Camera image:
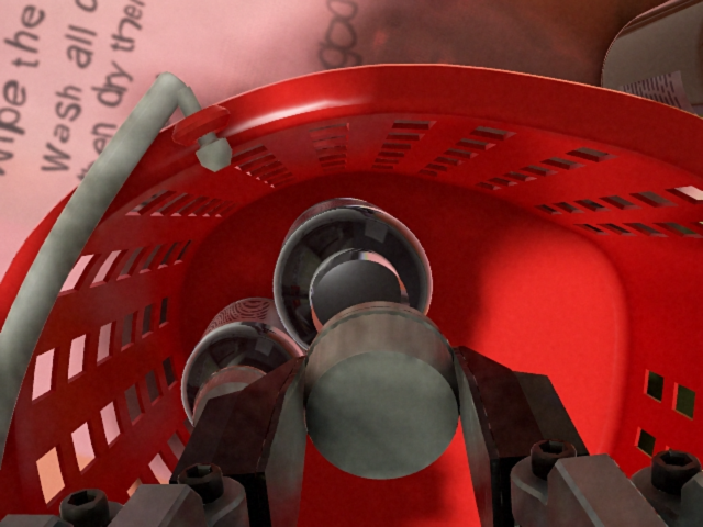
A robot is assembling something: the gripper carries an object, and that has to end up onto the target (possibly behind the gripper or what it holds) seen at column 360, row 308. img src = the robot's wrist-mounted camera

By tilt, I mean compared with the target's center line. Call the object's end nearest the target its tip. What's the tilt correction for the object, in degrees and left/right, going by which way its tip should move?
3.6° left
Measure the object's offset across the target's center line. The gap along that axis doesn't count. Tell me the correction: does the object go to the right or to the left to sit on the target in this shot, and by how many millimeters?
To the left, 2.7 millimeters
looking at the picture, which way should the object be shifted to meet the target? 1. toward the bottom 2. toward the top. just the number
2
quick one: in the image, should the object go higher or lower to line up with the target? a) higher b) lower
a
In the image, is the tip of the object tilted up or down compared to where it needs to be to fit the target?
up
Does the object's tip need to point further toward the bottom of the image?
Yes
